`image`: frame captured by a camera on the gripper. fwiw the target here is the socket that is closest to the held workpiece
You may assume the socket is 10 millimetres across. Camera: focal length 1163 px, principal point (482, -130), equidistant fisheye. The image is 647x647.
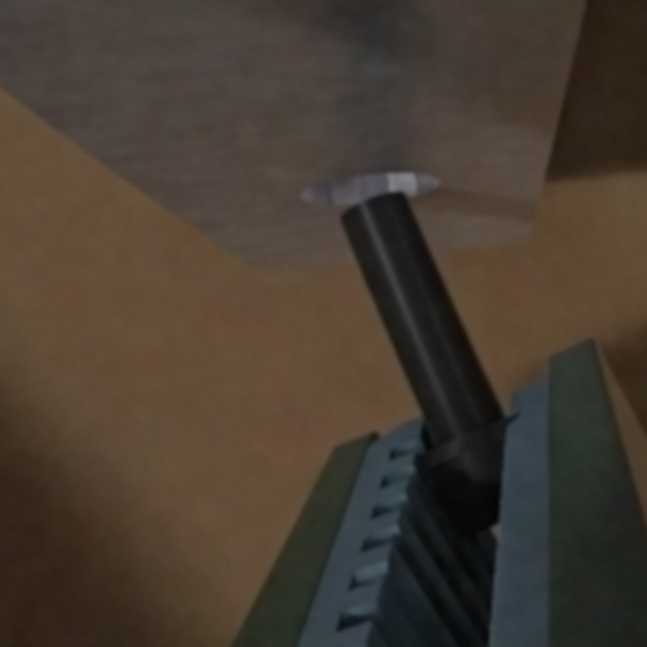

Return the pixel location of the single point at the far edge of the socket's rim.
(371, 203)

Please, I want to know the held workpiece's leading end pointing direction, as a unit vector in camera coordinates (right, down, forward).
[-0.40, -0.79, 0.46]

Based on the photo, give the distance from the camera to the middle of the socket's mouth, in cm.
8.3 cm

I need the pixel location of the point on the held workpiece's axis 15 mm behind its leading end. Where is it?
(460, 407)

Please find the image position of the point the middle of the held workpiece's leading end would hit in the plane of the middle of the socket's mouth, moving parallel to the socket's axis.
(370, 184)

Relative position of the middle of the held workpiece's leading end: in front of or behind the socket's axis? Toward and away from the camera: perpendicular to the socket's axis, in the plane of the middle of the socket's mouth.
In front

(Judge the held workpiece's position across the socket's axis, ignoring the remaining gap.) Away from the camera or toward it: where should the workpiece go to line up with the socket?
Away from it

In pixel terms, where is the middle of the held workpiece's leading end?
(372, 206)

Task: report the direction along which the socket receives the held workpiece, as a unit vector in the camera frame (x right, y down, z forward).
[-0.13, -0.88, 0.45]

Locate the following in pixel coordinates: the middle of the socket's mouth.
(370, 190)

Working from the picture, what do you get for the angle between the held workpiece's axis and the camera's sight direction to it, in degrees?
76

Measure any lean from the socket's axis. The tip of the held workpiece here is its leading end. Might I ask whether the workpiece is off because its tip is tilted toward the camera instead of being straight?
No

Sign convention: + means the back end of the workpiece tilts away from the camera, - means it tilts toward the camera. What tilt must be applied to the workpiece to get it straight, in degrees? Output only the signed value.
+4
